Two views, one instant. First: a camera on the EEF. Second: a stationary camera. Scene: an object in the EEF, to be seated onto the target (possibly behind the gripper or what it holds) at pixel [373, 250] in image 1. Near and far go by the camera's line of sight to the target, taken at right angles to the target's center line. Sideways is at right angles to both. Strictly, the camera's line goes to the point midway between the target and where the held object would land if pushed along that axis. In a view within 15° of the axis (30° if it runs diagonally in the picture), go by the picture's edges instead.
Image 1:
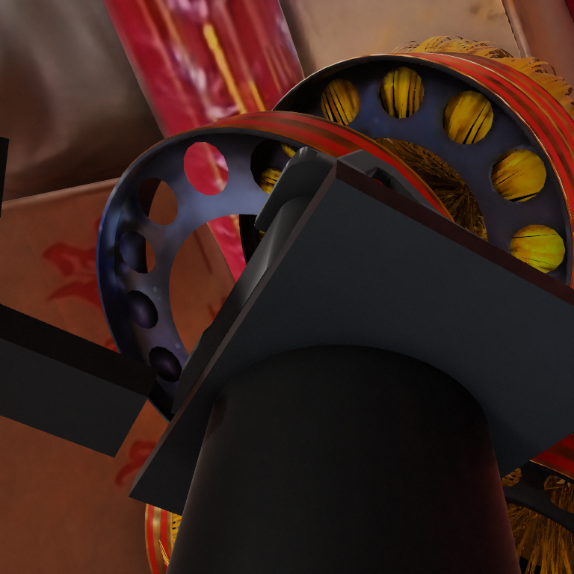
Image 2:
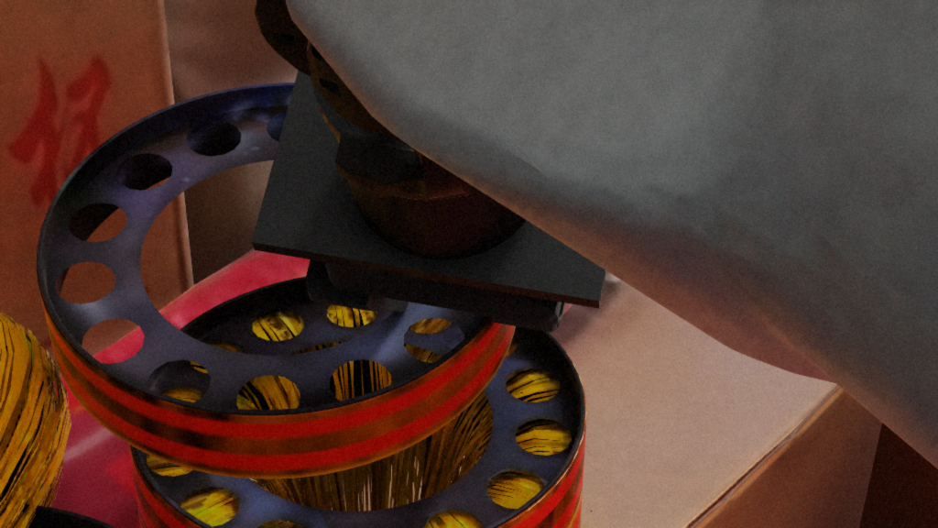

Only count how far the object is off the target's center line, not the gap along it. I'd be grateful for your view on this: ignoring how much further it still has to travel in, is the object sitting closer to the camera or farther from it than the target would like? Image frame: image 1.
farther
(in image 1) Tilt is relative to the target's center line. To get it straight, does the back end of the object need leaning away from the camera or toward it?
Away from the camera
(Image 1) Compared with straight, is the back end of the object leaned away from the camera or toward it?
Toward the camera
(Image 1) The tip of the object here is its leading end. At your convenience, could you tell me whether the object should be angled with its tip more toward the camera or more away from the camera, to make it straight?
Toward
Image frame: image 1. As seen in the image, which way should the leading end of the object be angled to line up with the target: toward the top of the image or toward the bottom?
bottom
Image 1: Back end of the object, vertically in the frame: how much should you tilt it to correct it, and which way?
9°, up
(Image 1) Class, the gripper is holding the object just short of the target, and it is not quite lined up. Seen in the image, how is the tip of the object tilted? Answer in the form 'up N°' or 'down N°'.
up 9°
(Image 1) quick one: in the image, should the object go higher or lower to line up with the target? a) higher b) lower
a
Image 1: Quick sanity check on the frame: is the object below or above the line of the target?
Below
